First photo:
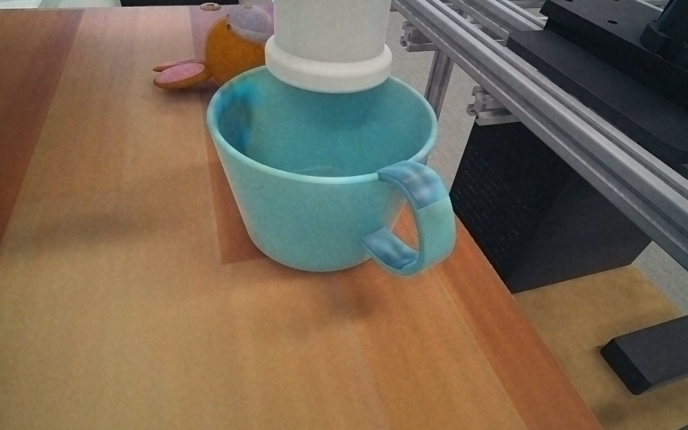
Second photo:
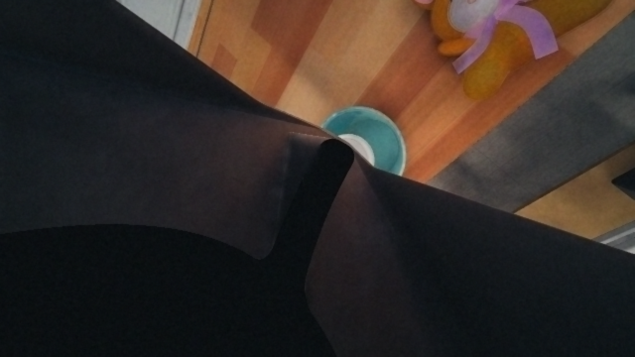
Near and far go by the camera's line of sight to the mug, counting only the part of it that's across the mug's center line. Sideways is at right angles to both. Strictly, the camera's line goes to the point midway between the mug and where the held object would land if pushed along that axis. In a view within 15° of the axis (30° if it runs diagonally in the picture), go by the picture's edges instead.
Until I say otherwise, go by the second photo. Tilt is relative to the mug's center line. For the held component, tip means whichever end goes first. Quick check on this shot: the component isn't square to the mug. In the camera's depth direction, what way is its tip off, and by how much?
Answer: Away from the camera, 3°
